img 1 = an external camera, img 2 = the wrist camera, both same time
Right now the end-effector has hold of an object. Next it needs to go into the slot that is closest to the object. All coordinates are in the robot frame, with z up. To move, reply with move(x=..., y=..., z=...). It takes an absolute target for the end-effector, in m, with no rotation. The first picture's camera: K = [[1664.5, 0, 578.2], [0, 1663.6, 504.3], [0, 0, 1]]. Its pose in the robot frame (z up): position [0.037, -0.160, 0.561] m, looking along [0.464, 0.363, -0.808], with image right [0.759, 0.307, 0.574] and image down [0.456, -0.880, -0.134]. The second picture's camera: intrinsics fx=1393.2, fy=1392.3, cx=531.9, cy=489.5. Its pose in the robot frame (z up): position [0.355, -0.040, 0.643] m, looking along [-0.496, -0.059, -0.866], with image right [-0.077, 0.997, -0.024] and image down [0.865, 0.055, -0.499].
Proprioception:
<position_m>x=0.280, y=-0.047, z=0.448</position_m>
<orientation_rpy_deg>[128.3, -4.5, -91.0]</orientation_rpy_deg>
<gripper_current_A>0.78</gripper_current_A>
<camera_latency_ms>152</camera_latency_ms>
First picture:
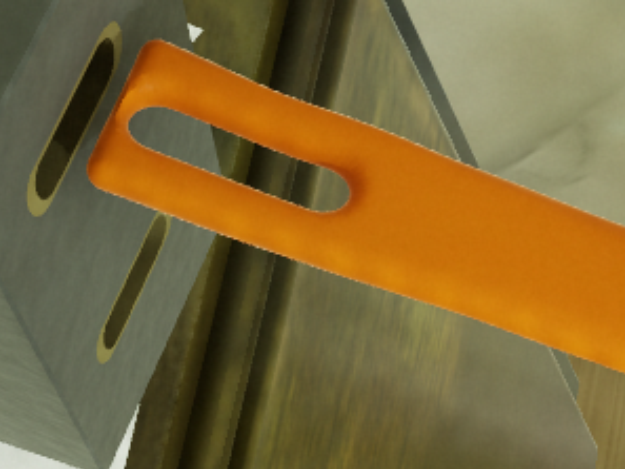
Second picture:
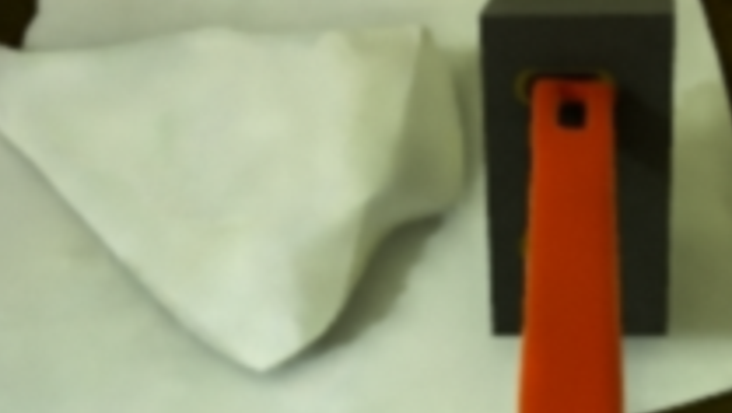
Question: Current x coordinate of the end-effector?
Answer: 0.280 m

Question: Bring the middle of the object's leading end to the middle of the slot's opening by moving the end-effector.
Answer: move(x=0.277, y=-0.050, z=0.446)

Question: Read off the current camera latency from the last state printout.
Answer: 152 ms
